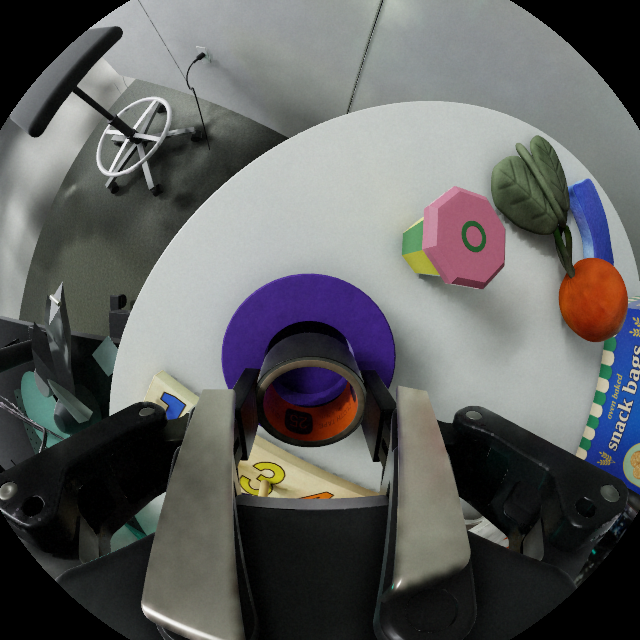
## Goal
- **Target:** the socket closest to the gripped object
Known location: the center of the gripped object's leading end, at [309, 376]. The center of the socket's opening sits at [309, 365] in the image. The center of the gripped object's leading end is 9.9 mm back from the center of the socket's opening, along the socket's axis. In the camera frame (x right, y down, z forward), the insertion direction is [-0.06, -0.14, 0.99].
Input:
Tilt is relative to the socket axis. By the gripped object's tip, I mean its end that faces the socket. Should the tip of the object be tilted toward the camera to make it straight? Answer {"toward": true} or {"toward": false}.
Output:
{"toward": false}

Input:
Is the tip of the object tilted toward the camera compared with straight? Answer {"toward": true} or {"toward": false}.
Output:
{"toward": true}

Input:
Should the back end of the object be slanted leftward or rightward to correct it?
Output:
It should be slanted rightward.

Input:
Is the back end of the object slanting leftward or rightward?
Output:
It slants leftward.

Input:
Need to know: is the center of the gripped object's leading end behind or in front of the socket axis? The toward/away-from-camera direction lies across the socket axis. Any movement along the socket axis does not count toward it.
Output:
behind
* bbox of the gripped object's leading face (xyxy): [261, 332, 357, 413]
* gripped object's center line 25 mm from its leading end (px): [309, 407]
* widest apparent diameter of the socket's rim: 91 px
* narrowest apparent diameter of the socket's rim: 84 px
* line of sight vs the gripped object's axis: 29°
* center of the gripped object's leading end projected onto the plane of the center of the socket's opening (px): [309, 369]
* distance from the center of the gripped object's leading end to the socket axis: 0.24 cm
